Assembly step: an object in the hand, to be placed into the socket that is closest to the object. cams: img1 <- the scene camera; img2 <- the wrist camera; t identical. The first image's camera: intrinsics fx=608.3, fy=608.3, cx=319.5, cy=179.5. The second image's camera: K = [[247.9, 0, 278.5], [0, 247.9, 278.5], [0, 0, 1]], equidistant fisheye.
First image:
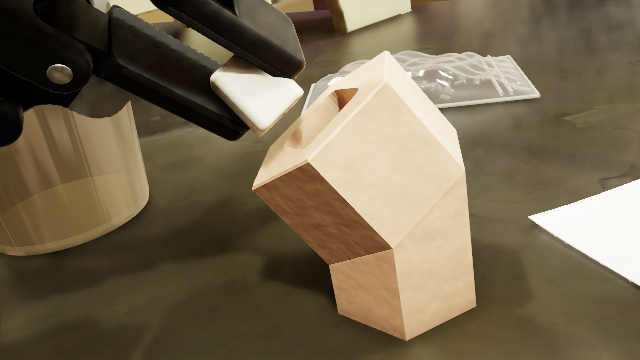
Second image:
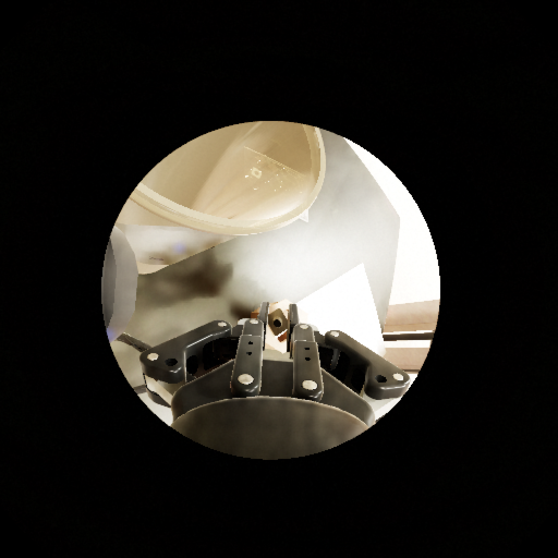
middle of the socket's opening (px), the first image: (319, 117)
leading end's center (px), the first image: (281, 116)
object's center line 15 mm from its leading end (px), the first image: (237, 70)
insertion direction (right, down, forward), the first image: [0.67, 0.69, 0.27]
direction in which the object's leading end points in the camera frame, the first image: [0.70, 0.71, 0.10]
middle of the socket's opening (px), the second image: (284, 326)
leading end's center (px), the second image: (276, 325)
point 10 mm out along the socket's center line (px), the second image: (285, 326)
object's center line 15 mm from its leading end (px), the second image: (277, 322)
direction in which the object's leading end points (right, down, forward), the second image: [-0.04, 0.33, 0.94]
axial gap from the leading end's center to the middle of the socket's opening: 6.1 mm
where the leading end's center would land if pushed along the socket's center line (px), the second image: (276, 325)
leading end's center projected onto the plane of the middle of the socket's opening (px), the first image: (299, 134)

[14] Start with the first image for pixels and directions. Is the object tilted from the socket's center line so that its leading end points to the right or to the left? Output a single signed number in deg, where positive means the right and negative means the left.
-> +1

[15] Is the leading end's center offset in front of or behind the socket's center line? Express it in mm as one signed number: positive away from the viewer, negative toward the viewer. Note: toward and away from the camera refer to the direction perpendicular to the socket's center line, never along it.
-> +2.9

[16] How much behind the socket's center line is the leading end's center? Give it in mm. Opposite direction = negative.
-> +2.9

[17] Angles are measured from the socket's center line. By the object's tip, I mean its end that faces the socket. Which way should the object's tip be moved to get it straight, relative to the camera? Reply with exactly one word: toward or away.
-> away

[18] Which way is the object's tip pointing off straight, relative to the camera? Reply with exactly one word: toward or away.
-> toward

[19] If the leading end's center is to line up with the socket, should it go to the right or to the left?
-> right

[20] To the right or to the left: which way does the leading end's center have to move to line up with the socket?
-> right

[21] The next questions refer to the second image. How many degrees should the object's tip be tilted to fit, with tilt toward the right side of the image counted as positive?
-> -4°

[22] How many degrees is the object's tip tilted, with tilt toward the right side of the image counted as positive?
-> 4°
